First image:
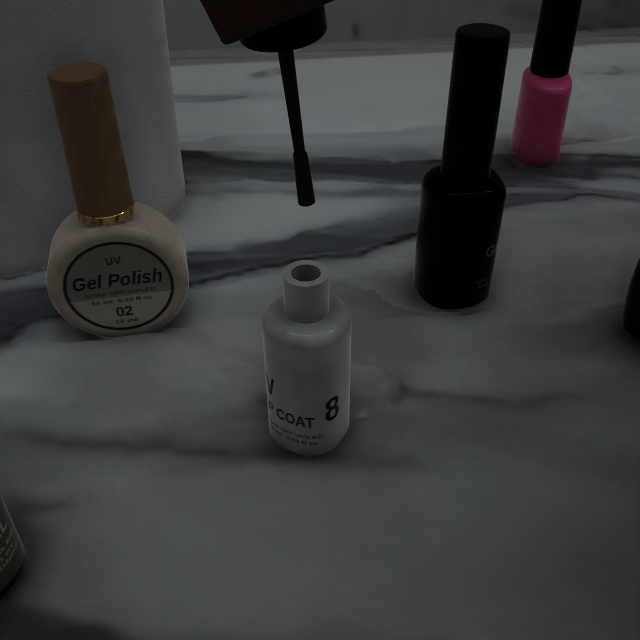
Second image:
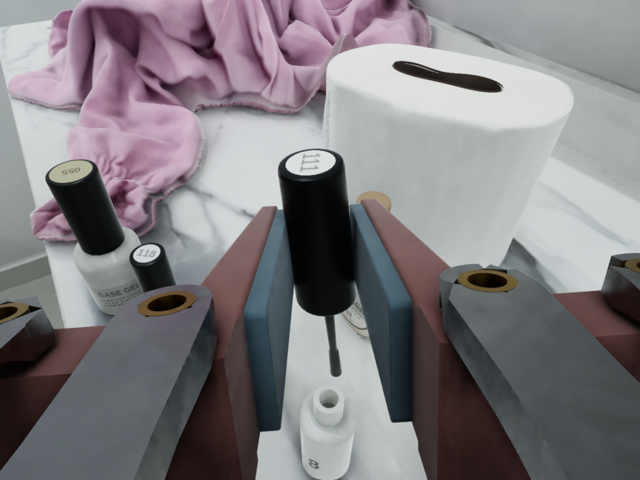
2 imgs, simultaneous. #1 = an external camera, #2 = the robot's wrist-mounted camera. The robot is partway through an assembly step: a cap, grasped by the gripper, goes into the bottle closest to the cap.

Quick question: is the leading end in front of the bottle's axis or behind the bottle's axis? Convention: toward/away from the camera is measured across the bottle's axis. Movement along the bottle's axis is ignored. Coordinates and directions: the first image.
Behind
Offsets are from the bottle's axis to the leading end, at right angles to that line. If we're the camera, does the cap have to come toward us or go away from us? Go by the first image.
toward us
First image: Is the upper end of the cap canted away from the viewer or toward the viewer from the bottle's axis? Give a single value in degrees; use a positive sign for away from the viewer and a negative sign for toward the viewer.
-4
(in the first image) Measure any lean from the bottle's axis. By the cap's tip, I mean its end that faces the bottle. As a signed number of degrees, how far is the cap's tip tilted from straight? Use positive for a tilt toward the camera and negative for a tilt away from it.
-4°
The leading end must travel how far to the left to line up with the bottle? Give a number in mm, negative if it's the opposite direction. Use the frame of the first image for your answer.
0.6
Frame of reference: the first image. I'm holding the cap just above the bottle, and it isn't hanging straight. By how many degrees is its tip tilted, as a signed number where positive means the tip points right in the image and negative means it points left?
6°
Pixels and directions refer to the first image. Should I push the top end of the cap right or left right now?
Right
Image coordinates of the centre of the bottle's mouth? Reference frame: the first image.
(305, 272)
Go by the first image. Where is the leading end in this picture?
(306, 201)
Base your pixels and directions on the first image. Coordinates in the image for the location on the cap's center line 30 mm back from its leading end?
(288, 73)
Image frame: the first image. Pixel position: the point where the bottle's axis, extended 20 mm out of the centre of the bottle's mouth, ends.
(304, 198)
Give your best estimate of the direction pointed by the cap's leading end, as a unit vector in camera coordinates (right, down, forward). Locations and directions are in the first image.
[0.11, 0.74, 0.67]
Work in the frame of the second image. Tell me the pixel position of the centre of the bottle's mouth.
(328, 398)
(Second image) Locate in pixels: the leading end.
(336, 371)
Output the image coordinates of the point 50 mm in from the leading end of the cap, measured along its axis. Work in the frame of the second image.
(322, 260)
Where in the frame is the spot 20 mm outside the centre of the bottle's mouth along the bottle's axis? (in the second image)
(330, 369)
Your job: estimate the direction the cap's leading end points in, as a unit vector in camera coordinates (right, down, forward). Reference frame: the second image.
[0.09, 0.77, 0.63]
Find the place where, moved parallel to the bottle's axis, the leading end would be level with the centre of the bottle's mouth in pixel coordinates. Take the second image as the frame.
(334, 397)
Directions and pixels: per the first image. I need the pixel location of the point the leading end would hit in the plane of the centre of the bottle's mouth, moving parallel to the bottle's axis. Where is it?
(308, 268)
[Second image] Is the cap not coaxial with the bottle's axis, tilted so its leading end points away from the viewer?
No
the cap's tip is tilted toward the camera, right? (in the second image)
yes
